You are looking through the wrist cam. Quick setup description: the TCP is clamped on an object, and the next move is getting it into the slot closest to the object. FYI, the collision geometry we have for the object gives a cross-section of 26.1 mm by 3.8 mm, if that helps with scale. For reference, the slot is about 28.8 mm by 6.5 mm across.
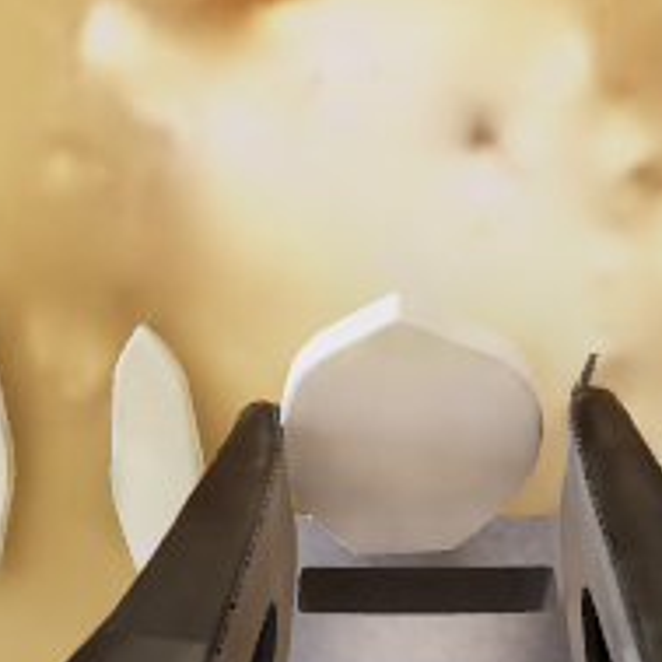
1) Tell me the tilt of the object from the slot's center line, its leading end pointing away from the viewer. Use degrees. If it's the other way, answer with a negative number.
1
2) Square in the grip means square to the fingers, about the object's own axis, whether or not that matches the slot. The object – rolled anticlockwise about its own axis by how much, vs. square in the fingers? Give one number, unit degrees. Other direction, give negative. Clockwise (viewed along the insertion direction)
3
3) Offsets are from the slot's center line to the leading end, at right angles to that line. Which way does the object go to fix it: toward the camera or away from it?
Toward the camera, 5.0 mm.
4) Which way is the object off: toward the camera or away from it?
Away from the camera, 5.0 mm.
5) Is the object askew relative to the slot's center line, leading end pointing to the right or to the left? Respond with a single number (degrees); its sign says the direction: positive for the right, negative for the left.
0
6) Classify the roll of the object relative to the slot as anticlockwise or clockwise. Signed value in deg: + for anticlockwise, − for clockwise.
1
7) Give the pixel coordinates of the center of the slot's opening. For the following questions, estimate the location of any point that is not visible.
x=428, y=590
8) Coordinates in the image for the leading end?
x=401, y=543
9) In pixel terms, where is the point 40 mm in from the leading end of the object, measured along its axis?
x=412, y=314
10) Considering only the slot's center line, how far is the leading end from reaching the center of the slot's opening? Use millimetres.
2.0 mm
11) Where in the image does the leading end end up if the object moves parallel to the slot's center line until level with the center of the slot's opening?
x=401, y=552
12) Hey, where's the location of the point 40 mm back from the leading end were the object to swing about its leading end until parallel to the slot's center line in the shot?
x=413, y=311
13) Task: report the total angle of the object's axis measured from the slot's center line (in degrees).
1 degree
